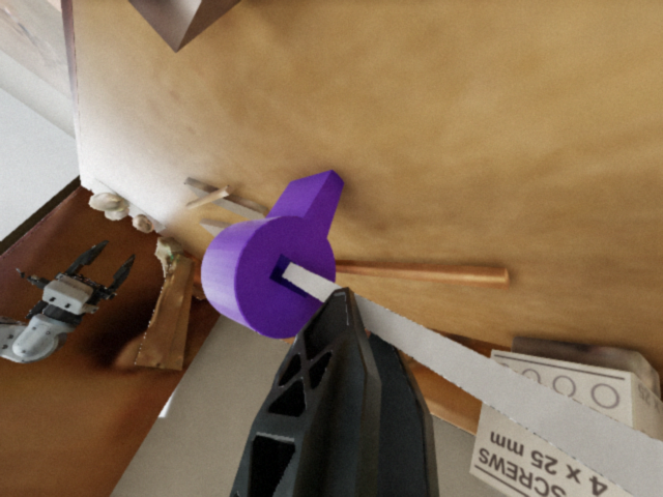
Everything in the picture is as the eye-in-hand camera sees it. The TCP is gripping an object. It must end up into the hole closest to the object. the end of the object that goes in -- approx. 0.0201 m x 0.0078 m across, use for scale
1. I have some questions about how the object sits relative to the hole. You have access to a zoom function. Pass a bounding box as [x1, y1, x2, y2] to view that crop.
[230, 180, 440, 390]
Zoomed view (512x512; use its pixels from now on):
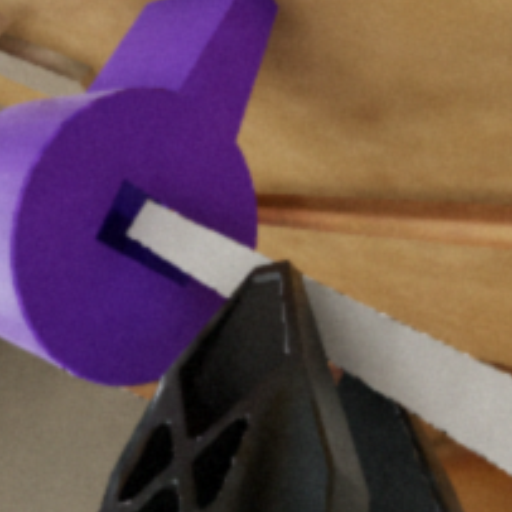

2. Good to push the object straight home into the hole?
Not yet. Swing the object's rear end 11° up in the image and 6° away from the camera, pivoting on its leading end. Then guide it straight in.

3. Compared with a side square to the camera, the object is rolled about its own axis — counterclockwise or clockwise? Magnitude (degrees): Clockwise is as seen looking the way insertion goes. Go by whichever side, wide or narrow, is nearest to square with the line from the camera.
2° clockwise

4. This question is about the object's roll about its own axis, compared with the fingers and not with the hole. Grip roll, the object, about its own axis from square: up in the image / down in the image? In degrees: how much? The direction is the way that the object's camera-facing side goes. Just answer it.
7° down
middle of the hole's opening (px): (156, 235)
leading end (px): (172, 238)
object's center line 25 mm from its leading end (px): (245, 279)
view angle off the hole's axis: 37°
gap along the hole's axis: 5.1 mm
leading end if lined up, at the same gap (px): (171, 238)
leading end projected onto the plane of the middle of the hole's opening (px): (157, 236)
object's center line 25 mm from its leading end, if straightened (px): (262, 253)
